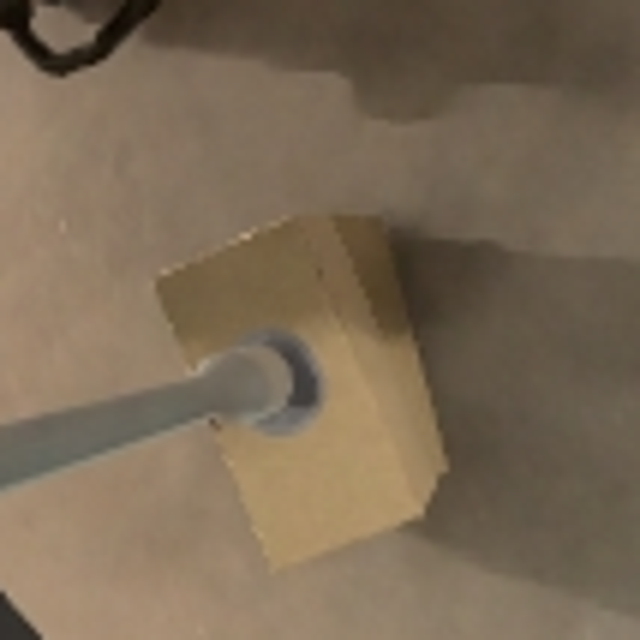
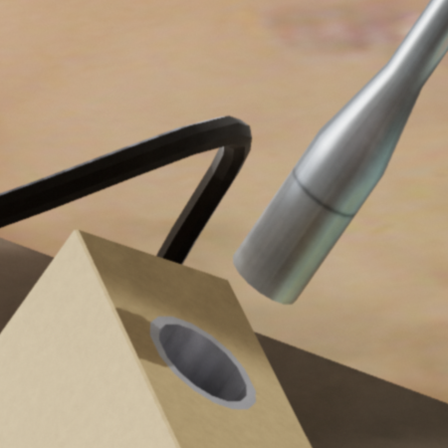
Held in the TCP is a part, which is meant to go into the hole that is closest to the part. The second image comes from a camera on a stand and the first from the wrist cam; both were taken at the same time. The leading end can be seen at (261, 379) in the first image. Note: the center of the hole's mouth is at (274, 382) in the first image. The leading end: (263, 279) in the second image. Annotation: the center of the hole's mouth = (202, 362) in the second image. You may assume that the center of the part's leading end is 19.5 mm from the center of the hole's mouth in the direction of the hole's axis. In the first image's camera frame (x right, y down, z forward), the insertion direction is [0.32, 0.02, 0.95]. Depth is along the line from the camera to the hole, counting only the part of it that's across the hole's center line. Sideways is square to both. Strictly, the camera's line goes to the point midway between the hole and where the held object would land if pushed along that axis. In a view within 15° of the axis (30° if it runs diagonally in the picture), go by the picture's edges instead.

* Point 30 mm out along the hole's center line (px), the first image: (248, 399)
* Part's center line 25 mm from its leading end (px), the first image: (233, 384)
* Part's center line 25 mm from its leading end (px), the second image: (335, 171)
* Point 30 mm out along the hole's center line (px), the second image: (291, 242)
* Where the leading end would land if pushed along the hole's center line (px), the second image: (206, 356)
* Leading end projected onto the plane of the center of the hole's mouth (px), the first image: (277, 370)

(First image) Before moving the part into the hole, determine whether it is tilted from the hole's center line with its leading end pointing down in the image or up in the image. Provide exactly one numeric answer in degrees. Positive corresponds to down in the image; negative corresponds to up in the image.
4

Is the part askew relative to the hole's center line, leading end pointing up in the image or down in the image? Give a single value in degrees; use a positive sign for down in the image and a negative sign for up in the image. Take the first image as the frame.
4

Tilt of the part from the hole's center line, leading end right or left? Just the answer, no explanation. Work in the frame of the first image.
Right

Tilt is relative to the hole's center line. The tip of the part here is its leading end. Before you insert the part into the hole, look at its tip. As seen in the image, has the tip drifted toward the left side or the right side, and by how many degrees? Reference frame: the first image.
The right side, 2 degrees

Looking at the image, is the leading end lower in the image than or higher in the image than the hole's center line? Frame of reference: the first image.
Higher

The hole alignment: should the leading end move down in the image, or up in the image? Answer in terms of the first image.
Down

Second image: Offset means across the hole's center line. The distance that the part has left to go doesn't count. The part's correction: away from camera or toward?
Toward the camera.

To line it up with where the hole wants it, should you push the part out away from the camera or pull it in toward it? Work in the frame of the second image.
Pull in
